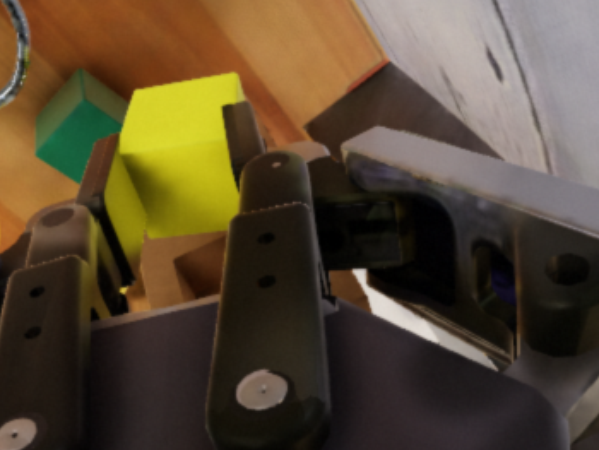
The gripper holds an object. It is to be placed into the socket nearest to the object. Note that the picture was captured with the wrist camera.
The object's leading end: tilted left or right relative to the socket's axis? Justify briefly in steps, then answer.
Leading end at [206, 197]
20 mm back along its center line: [187, 139]
If it were straight, that would be at [178, 142]
The difference has a component of 9.7 px right
At about 3.91 px/mm, that's 9.7 / 3.91 = 2.5 mm
Its tail end leans asin(2.5 / 20) = 7° that way, so its leading end points left
So: Left
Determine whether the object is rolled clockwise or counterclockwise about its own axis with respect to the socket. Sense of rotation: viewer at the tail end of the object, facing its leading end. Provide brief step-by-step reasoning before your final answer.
Across its leading end, its midline runs from [156, 203] to [259, 189]
Matched to the socket, that would run from [156, 214] to [256, 179]
So it's rolled about 18° clockwise
So: Clockwise
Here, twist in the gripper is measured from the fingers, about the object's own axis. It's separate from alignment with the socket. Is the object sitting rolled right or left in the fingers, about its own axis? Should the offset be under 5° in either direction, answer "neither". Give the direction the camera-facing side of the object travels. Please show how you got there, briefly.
Across its leading end, its midline runs from [156, 203] to [259, 189]
Square in the fingers, that would run from [155, 209] to [258, 183]
So it's rolled about 10° left
So: Left
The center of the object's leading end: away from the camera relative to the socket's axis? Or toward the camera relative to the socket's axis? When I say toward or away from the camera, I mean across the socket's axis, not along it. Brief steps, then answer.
Leading end at [206, 197], socket at [240, 274]
Gap along the axis ≈ 18.5 mm
Pushed straight in, it lands at [229, 240]
Its miss has a component of 35.2 px away from the camera
Scale that way ≈ 2.45 px/mm
Offset = 35.2 / 2.45 = 14.4 mm
So: Away
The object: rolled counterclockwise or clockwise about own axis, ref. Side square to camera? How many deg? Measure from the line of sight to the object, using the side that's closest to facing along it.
Clockwise, 16°
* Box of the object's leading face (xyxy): [148, 156, 259, 240]
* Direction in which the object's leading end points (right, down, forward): [0.27, 0.79, 0.55]
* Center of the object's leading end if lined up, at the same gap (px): [217, 230]
